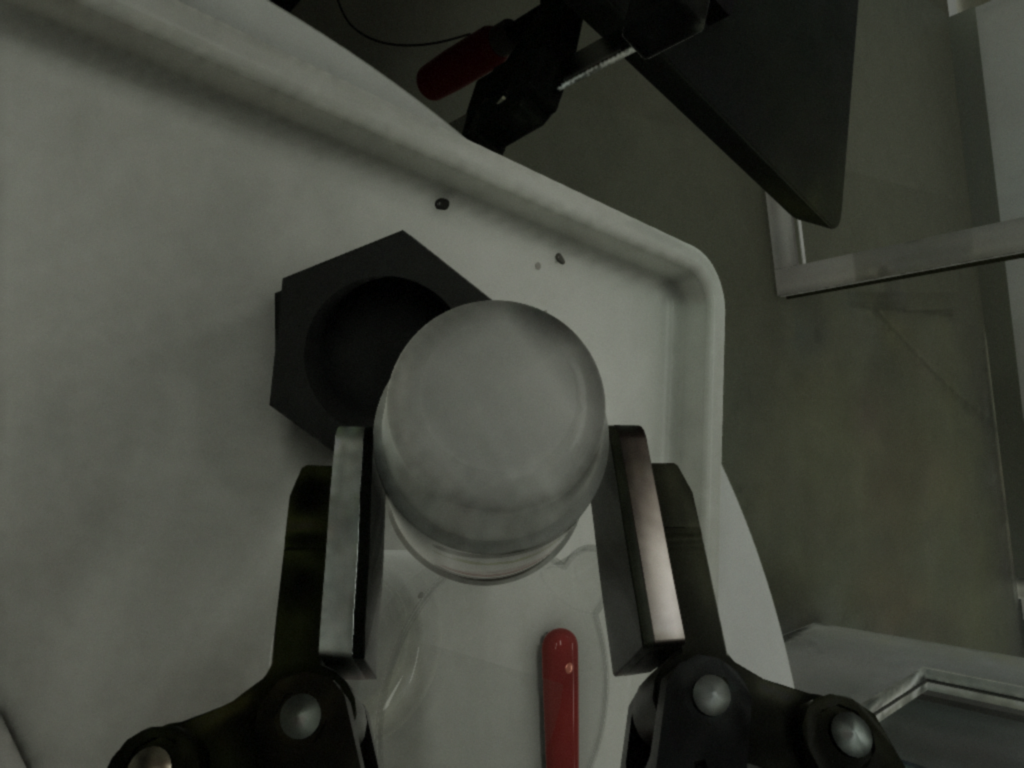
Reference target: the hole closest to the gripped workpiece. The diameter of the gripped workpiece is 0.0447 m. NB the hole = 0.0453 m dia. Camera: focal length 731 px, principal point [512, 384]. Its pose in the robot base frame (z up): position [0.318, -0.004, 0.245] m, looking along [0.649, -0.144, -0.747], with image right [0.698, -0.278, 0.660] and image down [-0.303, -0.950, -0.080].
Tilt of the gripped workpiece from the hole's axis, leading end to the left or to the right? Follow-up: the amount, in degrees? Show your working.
Leading end at [484, 483]
50 mm back along its center line: [492, 430]
If it were straight, that would be at [486, 569]
The difference has a component of 7.0 px to the right
At about 6.29 px/mm, that's 7.0 / 6.29 = 1.1 mm
Its back end leans asin(1.1 / 50) = 1° that way, so its leading end points to the left
=> 1 degree left

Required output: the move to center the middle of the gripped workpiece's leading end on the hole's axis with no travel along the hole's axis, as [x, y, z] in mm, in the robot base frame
[-14.6, 30.5, -12.6]

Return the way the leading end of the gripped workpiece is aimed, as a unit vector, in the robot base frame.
[0.48, -0.41, -0.78]

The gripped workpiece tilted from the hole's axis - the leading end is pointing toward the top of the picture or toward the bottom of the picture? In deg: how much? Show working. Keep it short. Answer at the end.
Leading end at [484, 483]
50 mm back along its center line: [492, 430]
If it were straight, that would be at [486, 569]
The difference has a component of 130.6 px toward the top of the picture
At about 6.09 px/mm, that's 130.6 / 6.09 = 21.4 mm
Its back end leans asin(21.4 / 50) = 25° that way, so its leading end points toward the bottom of the picture
=> 25 degrees down

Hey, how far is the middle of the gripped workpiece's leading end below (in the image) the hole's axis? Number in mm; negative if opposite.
+24.0

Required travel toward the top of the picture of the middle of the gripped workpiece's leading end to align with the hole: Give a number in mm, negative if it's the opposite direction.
+24.0

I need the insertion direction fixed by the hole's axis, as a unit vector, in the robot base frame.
[0.65, 0.00, -0.76]
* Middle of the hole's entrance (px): [386, 358]
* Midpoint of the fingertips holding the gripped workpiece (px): [489, 441]
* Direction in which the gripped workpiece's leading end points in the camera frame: [-0.06, 0.30, 0.95]

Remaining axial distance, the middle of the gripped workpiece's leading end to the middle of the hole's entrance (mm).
Can't tell exactly when looking along the axis: roughly 37 to 59 mm. A side view would settle it.
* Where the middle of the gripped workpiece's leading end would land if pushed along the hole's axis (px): [483, 441]
